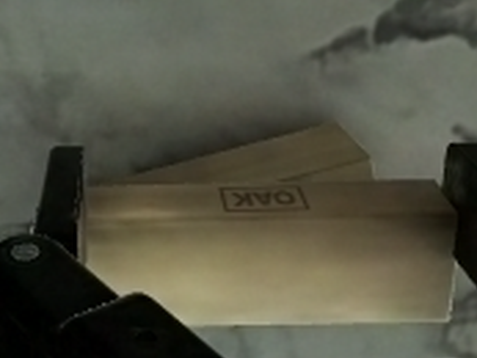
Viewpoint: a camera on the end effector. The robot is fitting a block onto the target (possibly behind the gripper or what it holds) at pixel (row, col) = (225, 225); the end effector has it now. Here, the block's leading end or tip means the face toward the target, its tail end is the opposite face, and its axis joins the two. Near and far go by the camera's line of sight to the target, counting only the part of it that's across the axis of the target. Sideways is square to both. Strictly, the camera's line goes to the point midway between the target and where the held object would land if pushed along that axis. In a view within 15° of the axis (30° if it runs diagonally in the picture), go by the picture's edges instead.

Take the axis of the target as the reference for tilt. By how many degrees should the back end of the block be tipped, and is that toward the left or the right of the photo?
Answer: 5°, toward the right.
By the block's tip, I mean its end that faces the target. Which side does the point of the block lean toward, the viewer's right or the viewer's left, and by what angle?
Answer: The viewer's right, 5°
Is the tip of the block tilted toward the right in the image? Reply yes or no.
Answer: yes
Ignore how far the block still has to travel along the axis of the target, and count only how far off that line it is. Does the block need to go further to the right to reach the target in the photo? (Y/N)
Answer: N
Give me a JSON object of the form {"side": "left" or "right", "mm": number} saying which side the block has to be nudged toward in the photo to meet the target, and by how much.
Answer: {"side": "left", "mm": 5.4}
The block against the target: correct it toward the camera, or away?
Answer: away
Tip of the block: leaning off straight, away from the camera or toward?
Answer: Toward
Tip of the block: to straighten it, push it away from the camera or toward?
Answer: Away
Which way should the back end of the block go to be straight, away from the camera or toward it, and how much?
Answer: Toward the camera, 3 degrees.
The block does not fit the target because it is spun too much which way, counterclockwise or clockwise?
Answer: clockwise
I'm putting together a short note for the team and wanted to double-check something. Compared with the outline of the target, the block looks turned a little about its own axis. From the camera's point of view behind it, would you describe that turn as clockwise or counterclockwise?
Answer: Clockwise
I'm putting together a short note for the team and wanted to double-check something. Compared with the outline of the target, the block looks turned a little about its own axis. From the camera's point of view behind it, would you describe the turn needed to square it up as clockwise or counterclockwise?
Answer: Counterclockwise
